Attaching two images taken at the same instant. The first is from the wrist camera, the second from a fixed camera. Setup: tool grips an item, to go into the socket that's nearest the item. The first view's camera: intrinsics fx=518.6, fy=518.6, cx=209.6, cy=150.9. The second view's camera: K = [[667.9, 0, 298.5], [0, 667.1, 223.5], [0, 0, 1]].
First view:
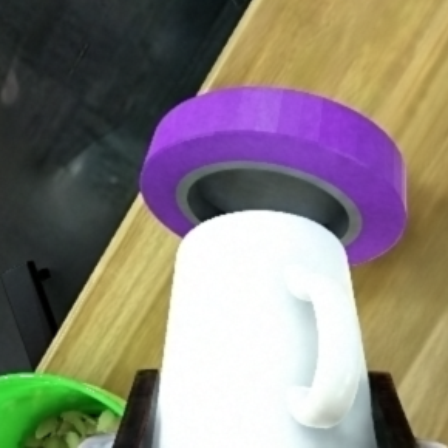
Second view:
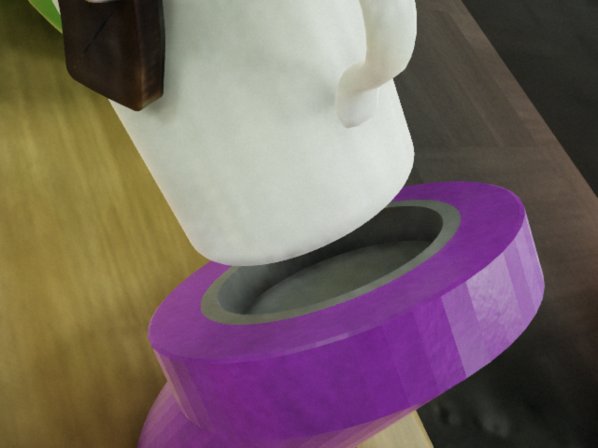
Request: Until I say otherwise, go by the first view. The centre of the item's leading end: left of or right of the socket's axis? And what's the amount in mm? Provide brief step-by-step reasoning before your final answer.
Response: Leading end at x=260, y=249, socket at x=266, y=214
Gap along the axis ≈ 16.0 mm
Pushed straight in, it lands at x=266, y=215
Its miss has a component of 0.3 px right
Scale that way ≈ 2.38 px/mm
Offset = 0.3 / 2.38 = 0.1 mm
Final answer: Right, 0.1 mm
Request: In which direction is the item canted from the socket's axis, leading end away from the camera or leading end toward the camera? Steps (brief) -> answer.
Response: If it were straight, the item would be seen about 65° from end-on
It's seen about 59° from end-on
Its rear end leans 65 - 59 = 6° toward the camera, so its leading end points away from the camera
Final answer: Away
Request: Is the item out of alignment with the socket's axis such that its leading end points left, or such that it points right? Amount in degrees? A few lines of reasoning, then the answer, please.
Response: Leading end at x=260, y=249
50 mm back along its center line: x=264, y=377
If it were straight, that would be at x=239, y=378
The difference has a component of 24.3 px right
At about 2.92 px/mm, that's 24.3 / 2.92 = 8.3 mm
Its rear end leans asin(8.3 / 50) = 10° that way, so its leading end points left
Final answer: Left, 10 degrees
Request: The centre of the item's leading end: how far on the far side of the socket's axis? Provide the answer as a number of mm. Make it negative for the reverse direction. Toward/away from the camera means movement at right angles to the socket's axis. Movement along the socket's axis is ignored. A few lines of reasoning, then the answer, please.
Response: The first view: leading end at x=260, y=249, socket at x=266, y=214
The second view: leading end at x=306, y=204, socket at x=327, y=254
Let g be the gap along the axis, d the offset away from the first view's camera, and s the offset to the right in the first view
s ≈ 0.1 mm
In the first view it looks 14.4 mm out along the axis: 0.87 g + 0.49 d = 14.4
In the second view it looks -0.7 mm across the axis (right is positive): -0.67 d - 0.74 s = -0.7
Solving: g = 16.0 mm, d = 0.9 mm
Final answer: 0.9
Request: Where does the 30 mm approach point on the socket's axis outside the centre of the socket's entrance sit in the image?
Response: x=255, y=281
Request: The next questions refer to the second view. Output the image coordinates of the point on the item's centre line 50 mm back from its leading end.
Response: x=234, y=38
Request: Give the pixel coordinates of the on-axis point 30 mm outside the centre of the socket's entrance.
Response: x=292, y=158
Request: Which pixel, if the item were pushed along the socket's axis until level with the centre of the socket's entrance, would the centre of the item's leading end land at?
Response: x=325, y=254
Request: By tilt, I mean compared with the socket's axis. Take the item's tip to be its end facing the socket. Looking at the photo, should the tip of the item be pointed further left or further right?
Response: It should be pointed further left.
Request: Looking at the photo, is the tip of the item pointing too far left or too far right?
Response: It's pointing too far right.
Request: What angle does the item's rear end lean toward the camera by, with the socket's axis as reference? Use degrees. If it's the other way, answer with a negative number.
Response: 11
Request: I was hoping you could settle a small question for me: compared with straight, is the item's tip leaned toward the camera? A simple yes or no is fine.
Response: No
